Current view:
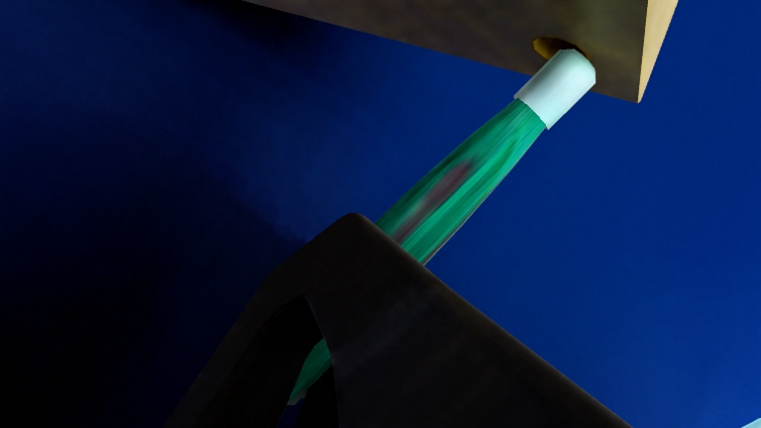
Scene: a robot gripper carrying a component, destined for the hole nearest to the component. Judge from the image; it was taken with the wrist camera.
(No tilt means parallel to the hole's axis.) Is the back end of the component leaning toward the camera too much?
No

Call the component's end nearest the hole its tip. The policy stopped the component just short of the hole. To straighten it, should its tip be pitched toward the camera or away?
Its tip should be pitched away from the camera.

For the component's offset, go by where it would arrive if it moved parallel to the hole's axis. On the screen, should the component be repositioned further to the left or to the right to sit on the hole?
It should be repositioned further to the left.

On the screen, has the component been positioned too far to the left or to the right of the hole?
It has been positioned too far to the right.

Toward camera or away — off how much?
4 mm toward the camera.

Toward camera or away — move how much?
4 mm away from the camera.

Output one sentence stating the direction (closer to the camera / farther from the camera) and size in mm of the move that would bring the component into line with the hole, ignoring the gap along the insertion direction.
Move it 4 mm farther from the camera.

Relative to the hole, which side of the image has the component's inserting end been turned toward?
Right
